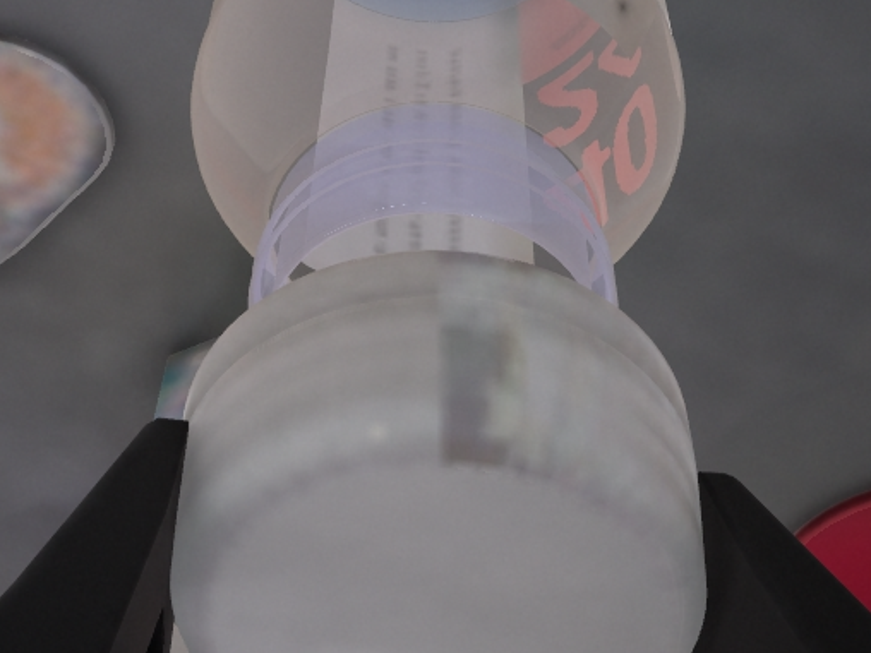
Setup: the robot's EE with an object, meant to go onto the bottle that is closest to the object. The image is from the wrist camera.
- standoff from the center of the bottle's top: 21.0 mm
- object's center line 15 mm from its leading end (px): (433, 576)
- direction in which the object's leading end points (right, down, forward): [0.07, -0.60, 0.79]
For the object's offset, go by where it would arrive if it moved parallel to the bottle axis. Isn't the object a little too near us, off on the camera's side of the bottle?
Yes
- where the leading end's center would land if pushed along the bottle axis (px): (434, 290)
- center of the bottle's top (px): (430, 351)
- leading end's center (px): (431, 442)
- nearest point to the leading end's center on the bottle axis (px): (426, 505)
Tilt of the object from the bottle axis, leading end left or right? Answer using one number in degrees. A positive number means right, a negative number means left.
-1
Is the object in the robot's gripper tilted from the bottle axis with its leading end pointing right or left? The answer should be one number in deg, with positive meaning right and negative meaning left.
-1
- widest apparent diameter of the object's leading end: 501 px
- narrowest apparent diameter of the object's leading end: 369 px
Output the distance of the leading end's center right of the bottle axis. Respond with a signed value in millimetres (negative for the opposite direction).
0.3
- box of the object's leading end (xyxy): [185, 240, 686, 610]
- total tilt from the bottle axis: 1 degree
